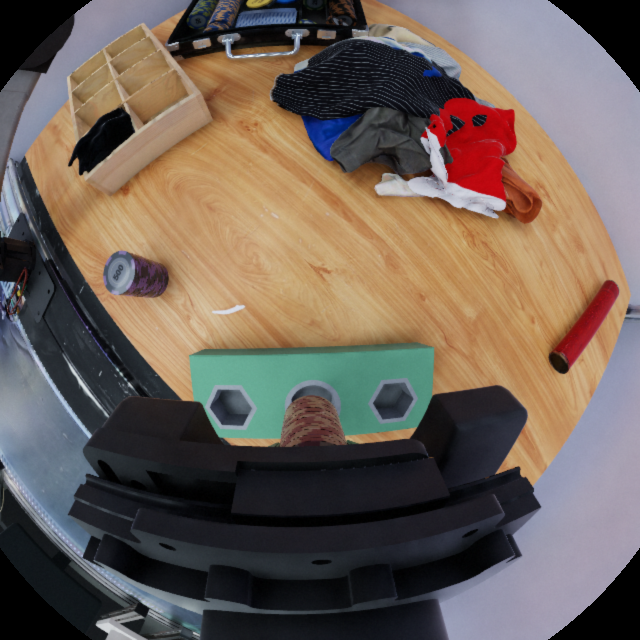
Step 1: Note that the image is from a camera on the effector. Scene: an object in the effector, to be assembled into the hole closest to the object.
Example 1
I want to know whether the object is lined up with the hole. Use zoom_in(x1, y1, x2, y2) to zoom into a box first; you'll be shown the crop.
zoom_in(240, 350, 360, 470)
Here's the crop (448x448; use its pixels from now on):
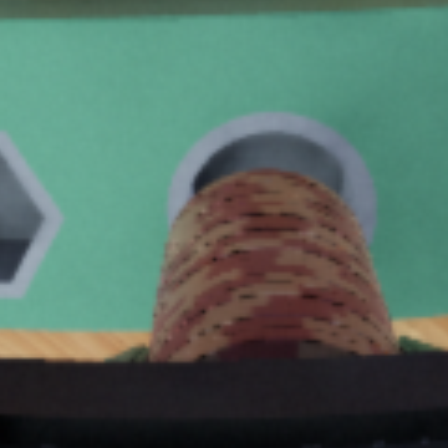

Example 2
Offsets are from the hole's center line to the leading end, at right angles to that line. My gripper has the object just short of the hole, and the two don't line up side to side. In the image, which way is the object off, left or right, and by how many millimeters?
Left, 2.6 mm

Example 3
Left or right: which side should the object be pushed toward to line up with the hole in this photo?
right

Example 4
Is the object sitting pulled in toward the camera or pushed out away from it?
Pulled in toward the camera, 5.9 mm.

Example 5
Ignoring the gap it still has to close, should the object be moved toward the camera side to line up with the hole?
No

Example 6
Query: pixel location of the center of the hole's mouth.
(272, 213)

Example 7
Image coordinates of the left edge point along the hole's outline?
(186, 222)

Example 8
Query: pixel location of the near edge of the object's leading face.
(254, 169)

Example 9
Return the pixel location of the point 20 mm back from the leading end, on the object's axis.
(269, 309)

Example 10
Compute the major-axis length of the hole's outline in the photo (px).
170

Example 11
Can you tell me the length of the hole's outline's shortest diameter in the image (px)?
158

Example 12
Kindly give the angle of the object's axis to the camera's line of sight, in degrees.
24.8

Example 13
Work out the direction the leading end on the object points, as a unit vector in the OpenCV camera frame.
[-0.06, -0.06, 1.00]

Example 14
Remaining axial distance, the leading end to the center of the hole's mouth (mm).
Can't tell exactly from this far: roughly 28 to 53 mm. A closer look would settle it.

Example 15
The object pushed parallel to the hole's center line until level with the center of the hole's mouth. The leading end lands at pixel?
(258, 191)
